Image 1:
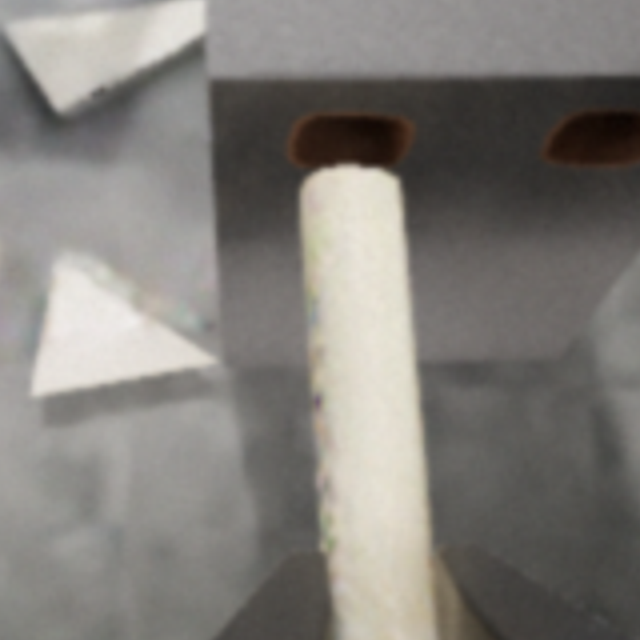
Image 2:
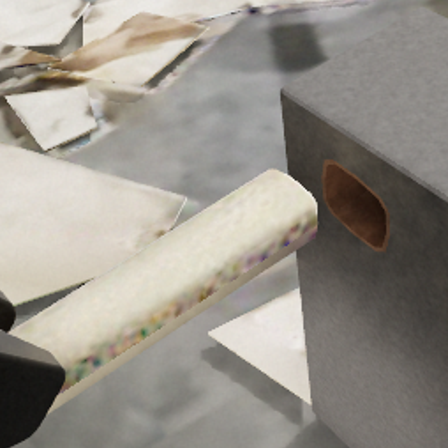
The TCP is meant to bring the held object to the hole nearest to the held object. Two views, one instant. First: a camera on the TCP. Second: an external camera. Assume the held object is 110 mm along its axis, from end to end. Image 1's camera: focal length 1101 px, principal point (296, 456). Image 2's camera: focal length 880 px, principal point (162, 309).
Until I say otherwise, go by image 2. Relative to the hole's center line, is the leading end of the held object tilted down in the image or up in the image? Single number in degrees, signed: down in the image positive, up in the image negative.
-0.7
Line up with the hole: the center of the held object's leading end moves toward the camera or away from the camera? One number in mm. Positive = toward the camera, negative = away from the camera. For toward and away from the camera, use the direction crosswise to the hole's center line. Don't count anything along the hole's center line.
-4.3
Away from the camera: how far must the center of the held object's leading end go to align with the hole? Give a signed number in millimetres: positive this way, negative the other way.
4.3
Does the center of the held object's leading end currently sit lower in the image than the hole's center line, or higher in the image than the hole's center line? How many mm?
Higher, 5.4 mm
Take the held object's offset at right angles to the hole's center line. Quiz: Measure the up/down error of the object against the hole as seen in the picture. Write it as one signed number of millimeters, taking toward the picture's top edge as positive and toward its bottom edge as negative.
+5.4 mm
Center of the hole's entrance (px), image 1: (350, 143)
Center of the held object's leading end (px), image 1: (348, 181)
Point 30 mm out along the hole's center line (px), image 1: (365, 371)
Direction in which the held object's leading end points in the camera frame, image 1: [-0.05, -0.96, 0.27]
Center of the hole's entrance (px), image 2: (354, 206)
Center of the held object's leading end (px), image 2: (299, 198)
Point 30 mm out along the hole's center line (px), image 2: (197, 306)
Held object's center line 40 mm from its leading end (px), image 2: (72, 344)
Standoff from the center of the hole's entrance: 9.3 mm
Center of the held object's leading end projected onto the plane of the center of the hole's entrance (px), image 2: (347, 168)
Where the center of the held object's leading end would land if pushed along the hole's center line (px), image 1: (343, 111)
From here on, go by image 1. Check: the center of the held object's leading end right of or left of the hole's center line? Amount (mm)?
Left, 0.5 mm
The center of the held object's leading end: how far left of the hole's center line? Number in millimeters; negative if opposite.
0.5
